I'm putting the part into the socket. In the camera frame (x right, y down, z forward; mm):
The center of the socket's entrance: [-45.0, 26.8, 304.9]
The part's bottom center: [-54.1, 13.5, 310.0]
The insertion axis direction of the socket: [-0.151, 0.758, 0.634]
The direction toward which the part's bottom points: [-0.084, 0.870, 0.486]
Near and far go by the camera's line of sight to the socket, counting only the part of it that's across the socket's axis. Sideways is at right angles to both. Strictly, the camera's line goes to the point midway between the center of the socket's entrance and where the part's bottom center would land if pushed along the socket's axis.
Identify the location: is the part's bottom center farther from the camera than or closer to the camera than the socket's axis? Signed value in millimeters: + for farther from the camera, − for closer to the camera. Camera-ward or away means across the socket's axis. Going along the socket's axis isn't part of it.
13

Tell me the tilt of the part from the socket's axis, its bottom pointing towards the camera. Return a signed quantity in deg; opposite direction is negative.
11

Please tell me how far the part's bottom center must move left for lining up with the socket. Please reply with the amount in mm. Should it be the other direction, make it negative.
-9

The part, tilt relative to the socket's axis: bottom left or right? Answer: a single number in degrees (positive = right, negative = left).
3
